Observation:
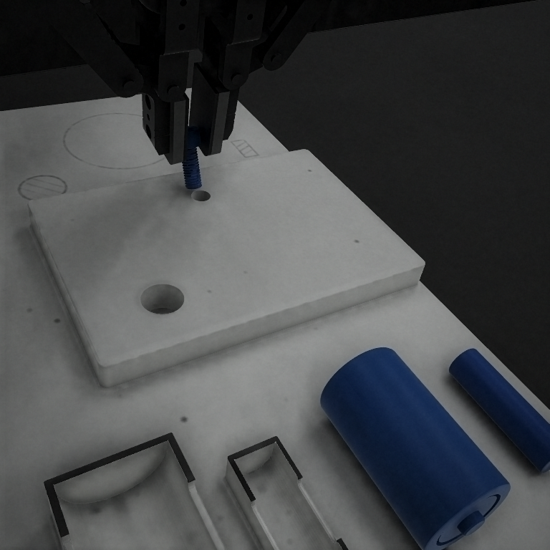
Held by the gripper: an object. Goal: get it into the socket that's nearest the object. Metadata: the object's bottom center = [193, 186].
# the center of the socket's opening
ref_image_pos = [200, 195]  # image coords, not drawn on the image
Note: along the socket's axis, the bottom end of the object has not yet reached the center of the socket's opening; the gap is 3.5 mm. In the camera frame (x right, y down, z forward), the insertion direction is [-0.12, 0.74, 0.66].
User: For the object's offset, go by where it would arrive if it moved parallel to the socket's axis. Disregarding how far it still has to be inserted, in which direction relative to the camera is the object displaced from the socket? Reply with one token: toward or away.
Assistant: away
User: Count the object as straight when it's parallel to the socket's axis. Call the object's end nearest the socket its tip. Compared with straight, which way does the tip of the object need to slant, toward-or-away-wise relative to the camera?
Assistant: Away from the camera
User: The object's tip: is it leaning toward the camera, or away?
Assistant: toward
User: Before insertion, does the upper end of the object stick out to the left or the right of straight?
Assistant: left
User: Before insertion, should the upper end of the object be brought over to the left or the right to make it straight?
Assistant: right
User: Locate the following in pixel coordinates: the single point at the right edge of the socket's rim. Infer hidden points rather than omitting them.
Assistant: [210, 196]
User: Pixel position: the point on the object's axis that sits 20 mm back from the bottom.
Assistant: [187, 145]
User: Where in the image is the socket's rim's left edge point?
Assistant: [191, 194]
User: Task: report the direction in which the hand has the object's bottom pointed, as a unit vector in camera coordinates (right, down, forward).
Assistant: [0.08, 0.89, 0.45]
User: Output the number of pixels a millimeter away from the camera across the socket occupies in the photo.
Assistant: 1.2
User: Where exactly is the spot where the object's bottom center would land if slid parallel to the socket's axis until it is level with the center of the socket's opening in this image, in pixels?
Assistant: [193, 192]
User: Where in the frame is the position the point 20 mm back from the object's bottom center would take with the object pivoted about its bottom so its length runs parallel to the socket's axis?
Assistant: [195, 150]
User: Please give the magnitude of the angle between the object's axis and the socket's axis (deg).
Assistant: 19 degrees
